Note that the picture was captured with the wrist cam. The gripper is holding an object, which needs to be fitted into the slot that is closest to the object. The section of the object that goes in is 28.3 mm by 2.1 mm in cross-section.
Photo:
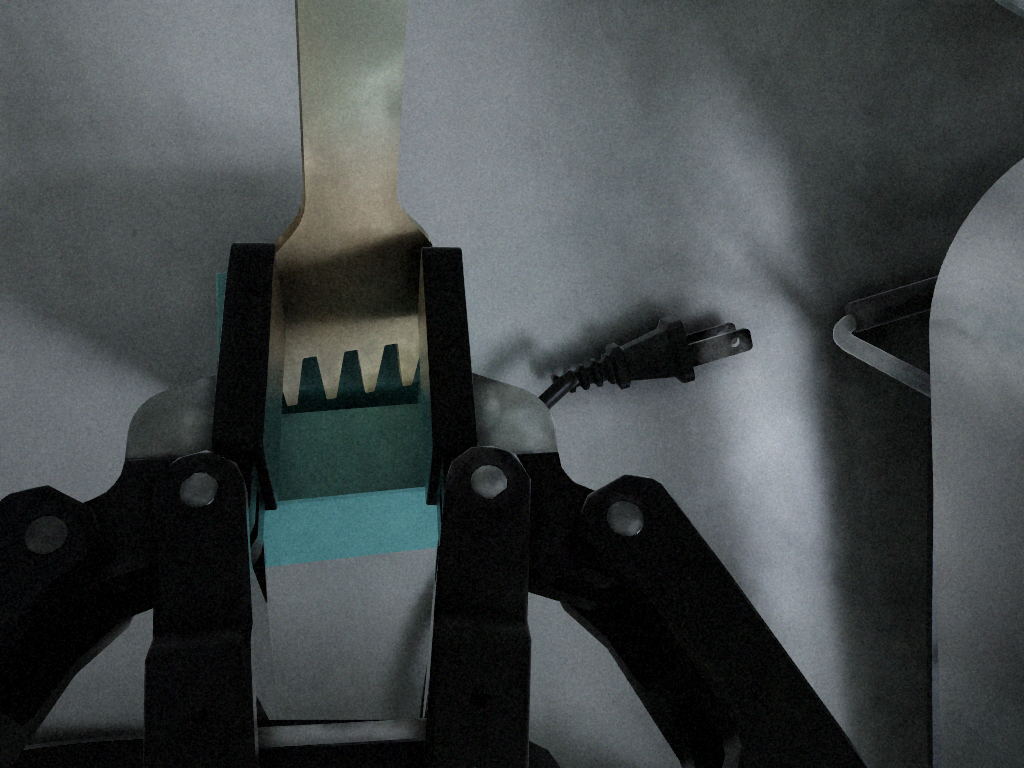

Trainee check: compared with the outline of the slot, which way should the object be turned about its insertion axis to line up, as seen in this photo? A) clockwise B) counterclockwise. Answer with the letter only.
A
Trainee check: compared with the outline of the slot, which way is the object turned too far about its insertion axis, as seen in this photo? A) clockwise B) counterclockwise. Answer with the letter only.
B
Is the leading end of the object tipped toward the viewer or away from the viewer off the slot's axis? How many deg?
away, 2 degrees
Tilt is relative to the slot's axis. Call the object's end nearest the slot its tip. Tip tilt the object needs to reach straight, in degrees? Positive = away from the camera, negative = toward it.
-2°
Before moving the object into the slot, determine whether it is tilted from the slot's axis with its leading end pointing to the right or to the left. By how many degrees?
0 degrees
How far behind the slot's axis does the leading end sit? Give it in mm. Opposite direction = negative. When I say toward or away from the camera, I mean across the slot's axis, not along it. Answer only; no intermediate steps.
1.6
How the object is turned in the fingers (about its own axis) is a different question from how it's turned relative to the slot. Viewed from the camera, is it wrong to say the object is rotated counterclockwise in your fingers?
No
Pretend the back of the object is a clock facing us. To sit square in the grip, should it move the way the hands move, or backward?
It should move the way the hands move, 12°.
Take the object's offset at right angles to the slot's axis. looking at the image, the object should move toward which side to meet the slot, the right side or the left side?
the left side
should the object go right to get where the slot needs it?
no
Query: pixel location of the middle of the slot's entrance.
[341, 398]
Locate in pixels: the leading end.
[349, 391]
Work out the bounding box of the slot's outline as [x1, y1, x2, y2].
[257, 381, 423, 416]
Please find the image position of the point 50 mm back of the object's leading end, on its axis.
[350, 200]
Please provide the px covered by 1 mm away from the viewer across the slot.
4.0
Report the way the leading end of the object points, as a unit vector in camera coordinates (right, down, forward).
[-0.14, 0.60, 0.79]
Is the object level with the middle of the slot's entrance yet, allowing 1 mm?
yes
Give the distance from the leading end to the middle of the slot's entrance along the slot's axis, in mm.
0.3 mm
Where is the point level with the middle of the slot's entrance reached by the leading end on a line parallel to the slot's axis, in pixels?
[349, 392]
